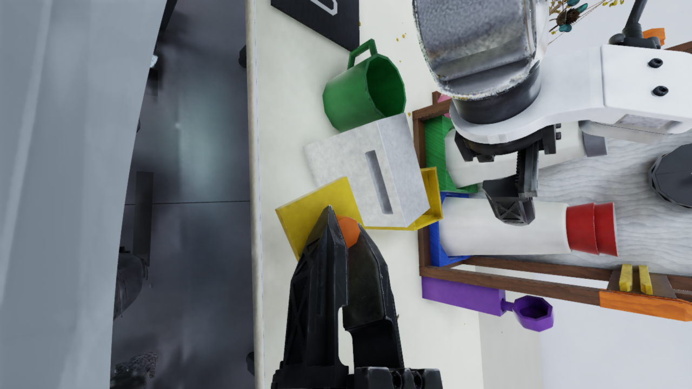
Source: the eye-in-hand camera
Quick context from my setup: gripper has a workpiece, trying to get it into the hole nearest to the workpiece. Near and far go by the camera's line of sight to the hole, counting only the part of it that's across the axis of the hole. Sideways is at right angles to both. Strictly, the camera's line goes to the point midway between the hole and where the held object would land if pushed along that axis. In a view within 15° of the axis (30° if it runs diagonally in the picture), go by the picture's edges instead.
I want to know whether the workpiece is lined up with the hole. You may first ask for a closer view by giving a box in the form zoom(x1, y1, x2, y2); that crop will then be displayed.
zoom(250, 100, 410, 260)
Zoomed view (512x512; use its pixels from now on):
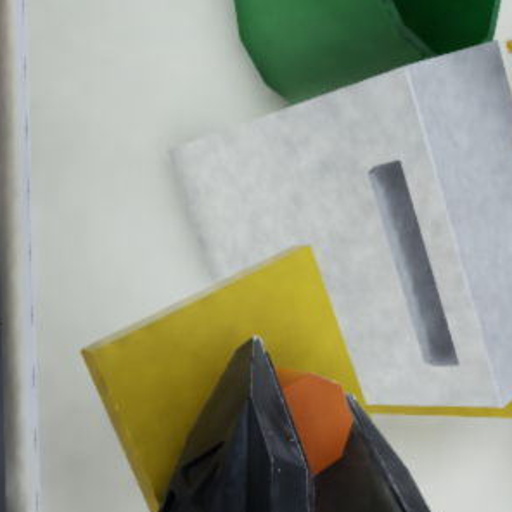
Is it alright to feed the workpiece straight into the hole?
Not yet. Tilt the workpiece's tail end 11 deg toward the camera, pivoting on its leading end. Shift the workpiece 7.7 mm up in the image. Then guide it straight in.
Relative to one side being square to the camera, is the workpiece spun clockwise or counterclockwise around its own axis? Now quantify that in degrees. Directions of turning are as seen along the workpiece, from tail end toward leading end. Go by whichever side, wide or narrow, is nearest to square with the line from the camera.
21 deg clockwise
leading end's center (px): [337, 353]
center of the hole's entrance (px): [413, 267]
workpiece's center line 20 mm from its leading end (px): [257, 401]
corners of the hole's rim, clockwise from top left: [366, 168], [400, 159], [459, 365], [425, 366]
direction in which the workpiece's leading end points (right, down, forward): [0.76, -0.41, 0.50]
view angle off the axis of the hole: 42 deg
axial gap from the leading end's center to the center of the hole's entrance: 32.4 mm
